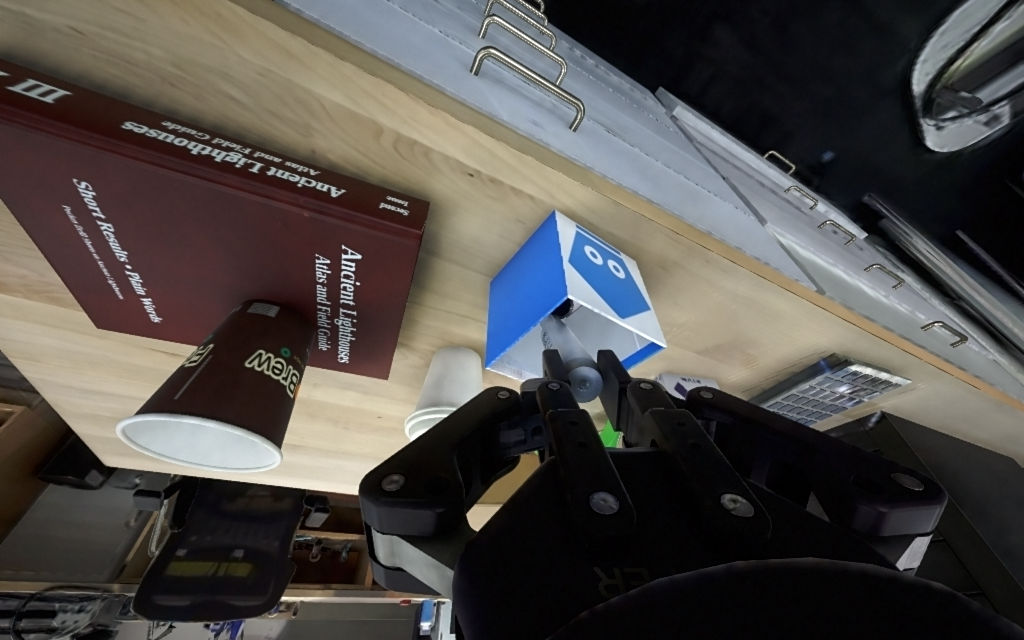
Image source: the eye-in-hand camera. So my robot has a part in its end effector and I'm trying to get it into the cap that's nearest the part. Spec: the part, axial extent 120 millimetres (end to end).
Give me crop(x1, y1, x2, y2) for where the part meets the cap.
crop(510, 270, 610, 370)
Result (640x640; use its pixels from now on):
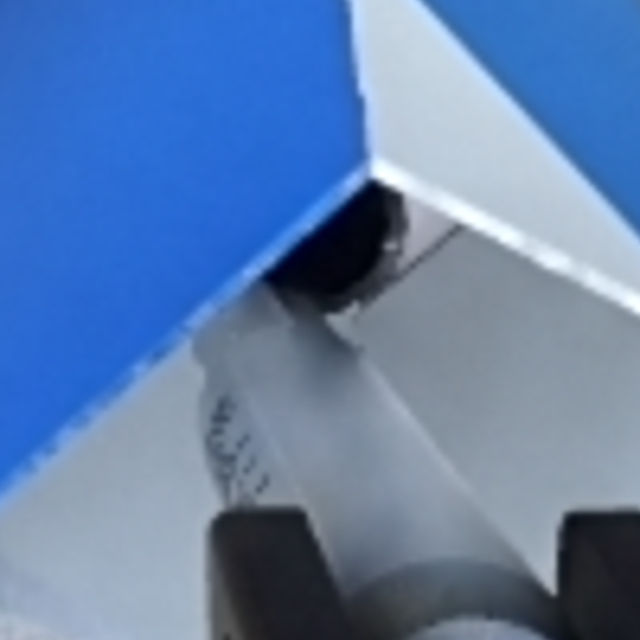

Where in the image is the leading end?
(259, 346)

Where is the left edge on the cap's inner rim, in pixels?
(241, 225)

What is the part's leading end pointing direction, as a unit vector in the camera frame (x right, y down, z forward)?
[-0.02, -0.20, 0.98]

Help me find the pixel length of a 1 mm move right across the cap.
8.3

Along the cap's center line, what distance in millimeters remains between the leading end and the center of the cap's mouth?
Unclear from nearly end-on: probably 0 to 23 mm. A look from the side would help.

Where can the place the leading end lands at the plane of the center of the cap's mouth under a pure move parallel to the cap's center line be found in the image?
(256, 339)

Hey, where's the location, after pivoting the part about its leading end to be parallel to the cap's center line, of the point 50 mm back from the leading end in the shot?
(303, 441)

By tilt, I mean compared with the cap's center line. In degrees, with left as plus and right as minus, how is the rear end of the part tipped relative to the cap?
-2.3°

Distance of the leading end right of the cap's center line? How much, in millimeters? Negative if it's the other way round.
-7.0

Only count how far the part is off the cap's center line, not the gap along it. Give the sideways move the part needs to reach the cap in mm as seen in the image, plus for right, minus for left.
+7.0 mm

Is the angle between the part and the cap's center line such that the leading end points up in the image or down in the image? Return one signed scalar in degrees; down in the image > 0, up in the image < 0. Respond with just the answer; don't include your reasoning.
-1.4

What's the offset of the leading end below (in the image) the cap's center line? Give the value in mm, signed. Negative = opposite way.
+14.0

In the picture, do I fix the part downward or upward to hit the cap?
Fix it upward in the picture.
